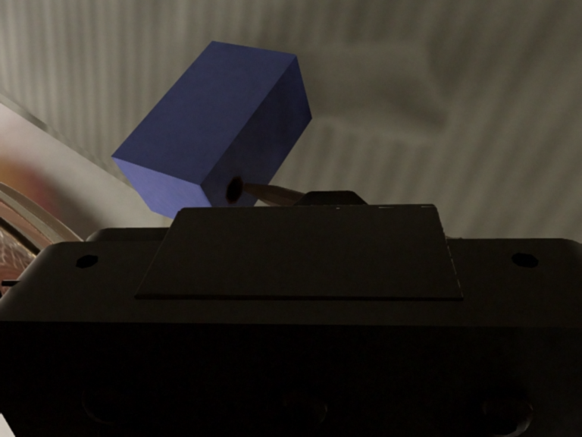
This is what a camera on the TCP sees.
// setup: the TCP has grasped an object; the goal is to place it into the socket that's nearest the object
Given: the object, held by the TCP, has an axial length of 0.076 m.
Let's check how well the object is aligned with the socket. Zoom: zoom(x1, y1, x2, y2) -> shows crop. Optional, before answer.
zoom(180, 130, 290, 240)
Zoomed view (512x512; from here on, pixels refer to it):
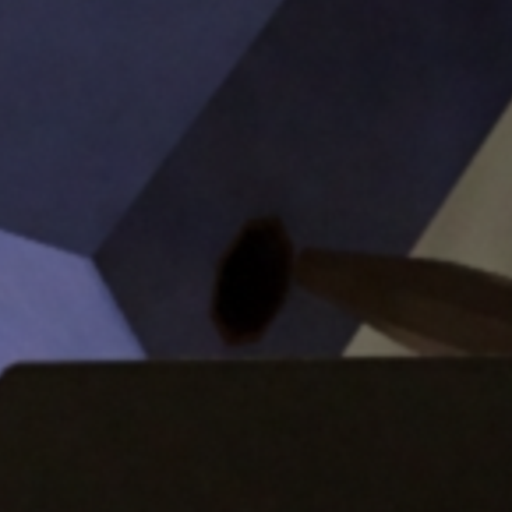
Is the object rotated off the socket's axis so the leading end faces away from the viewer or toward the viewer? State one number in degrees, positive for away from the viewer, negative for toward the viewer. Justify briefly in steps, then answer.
If it were straight, the object would be seen about 58° from end-on
It's seen about 52° from end-on
Its tail end leans 58 - 52 = 6° toward the viewer, so its leading end points away from the viewer
Final answer: 6
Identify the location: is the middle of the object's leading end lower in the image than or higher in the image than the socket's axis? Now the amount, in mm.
higher, 2.3 mm
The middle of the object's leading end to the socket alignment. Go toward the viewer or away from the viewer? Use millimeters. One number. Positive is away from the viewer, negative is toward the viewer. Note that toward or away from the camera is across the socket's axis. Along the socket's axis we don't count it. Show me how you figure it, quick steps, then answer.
Leading end at (303, 265), socket at (252, 281)
Gap along the axis ≈ 2.4 mm
Pushed straight in, it lands at (276, 257)
Its miss has a component of 15.4 px away from the viewer
Scale that way ≈ 7.42 px/mm
Offset = 15.4 / 7.42 = 2.1 mm
Final answer: -2.1
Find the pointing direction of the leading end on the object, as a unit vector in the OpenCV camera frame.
[-0.80, -0.27, 0.54]
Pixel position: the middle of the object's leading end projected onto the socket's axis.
(279, 290)
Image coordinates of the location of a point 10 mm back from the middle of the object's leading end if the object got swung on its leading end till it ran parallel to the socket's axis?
(416, 300)
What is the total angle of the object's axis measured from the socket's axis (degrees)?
6 degrees
